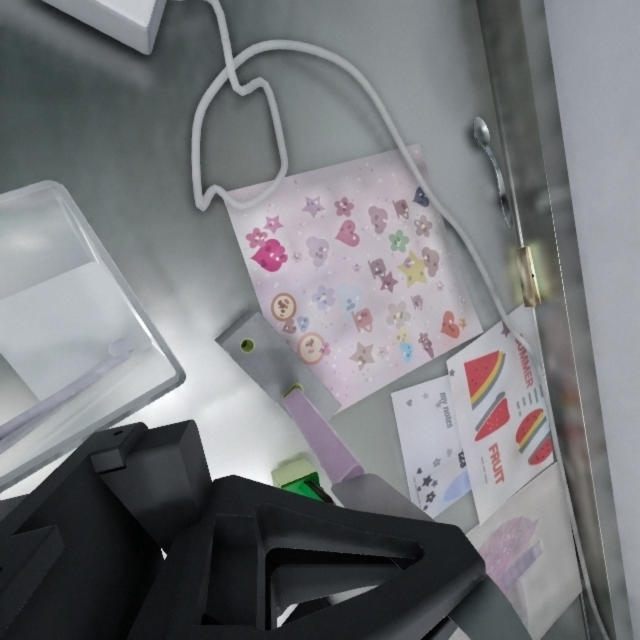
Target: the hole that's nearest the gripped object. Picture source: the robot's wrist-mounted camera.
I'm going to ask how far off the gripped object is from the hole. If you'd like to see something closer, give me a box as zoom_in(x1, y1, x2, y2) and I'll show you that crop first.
zoom_in(250, 360, 350, 460)
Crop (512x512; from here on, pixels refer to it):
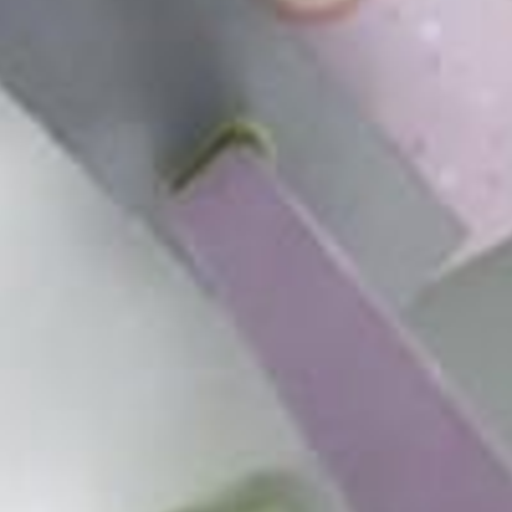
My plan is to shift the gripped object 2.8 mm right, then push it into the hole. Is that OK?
No. Swing the gripped object's rear end 7° right and 4° up in the image, pivoting on its leading end. Then make that move, and push it straight in.
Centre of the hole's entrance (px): x=219, y=175
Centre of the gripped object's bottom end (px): x=213, y=183
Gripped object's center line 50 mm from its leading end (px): x=315, y=329
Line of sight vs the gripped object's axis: 23°
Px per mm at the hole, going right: 6.6
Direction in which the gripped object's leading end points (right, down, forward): [-0.31, -0.11, 0.94]
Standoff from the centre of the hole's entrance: 4.9 mm
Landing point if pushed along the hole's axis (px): x=201, y=175
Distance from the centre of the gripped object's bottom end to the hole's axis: 2.8 mm
